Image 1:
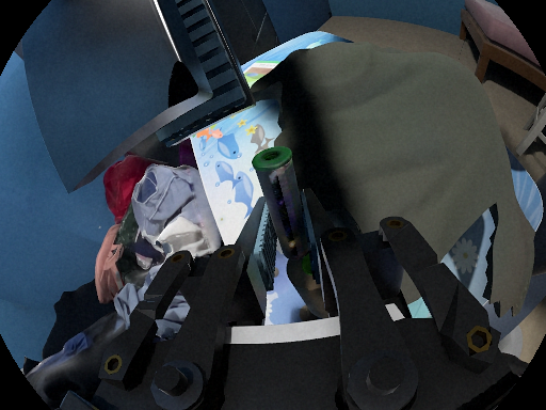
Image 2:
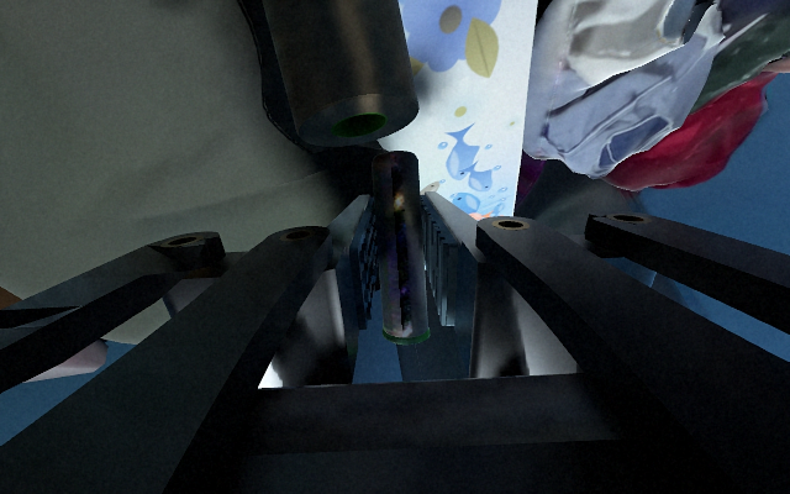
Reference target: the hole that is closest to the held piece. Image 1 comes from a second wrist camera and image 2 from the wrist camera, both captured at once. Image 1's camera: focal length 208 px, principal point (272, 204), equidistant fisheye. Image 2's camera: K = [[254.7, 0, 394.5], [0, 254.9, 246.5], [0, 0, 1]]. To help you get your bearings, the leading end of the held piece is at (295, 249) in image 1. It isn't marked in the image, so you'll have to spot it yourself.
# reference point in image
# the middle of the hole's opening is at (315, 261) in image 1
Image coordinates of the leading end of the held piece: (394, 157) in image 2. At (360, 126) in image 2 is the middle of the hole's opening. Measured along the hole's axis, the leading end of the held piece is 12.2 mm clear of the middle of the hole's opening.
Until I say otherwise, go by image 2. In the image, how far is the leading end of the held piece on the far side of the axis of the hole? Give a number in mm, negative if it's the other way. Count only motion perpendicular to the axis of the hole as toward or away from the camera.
4.7

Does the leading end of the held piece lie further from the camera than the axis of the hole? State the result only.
Yes

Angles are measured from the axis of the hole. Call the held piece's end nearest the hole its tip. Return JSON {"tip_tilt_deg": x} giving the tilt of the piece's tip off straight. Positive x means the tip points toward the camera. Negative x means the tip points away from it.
{"tip_tilt_deg": -3.7}

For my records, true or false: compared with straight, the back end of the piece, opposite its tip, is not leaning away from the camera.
True

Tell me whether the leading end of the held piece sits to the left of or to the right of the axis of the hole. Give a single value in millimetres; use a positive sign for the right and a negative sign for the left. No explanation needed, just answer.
9.9

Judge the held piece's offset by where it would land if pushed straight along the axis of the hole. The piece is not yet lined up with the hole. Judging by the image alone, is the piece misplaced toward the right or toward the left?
Toward the right
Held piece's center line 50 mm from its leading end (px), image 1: (281, 190)
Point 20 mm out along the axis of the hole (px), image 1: (307, 243)
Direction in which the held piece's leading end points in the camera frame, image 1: [0.22, 0.75, 0.62]
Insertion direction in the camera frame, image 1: [0.38, 0.75, 0.54]
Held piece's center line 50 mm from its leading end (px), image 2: (401, 286)
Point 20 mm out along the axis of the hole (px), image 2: (372, 182)
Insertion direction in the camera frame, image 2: [-0.22, -0.97, -0.13]
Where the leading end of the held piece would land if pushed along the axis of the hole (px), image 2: (387, 124)
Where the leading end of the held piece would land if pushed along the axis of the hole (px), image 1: (301, 260)

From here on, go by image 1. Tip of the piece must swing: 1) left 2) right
2

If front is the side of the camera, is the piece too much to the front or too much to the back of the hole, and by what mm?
Too much to the back, 6.8 mm.

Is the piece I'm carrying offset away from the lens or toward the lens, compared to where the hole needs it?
It's offset away from the lens.
